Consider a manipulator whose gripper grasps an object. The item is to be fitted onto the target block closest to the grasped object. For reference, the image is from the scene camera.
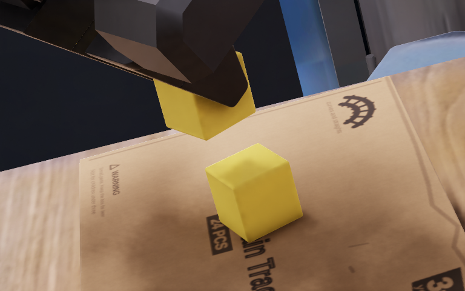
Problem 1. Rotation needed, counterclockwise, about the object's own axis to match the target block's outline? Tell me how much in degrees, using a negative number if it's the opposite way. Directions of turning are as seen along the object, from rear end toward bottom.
-12
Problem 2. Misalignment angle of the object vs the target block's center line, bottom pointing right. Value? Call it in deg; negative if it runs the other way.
-1
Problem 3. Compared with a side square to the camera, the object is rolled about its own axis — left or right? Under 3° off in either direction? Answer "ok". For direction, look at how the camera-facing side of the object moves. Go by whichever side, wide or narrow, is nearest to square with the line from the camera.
right
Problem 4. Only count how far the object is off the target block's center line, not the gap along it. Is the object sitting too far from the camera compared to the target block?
No
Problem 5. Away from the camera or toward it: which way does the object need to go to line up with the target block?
away
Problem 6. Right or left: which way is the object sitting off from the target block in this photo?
left
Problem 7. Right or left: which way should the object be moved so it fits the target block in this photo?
right
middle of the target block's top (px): [246, 164]
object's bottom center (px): [211, 120]
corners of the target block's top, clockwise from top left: [203, 167], [258, 141], [289, 160], [232, 188]
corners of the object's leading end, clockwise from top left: [165, 127], [216, 99], [257, 112], [206, 142]
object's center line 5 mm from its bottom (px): [208, 108]
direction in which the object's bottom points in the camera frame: [0.23, 0.87, 0.44]
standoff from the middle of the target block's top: 24.5 mm
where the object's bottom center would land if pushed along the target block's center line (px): [227, 175]
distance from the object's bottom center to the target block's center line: 9.6 mm
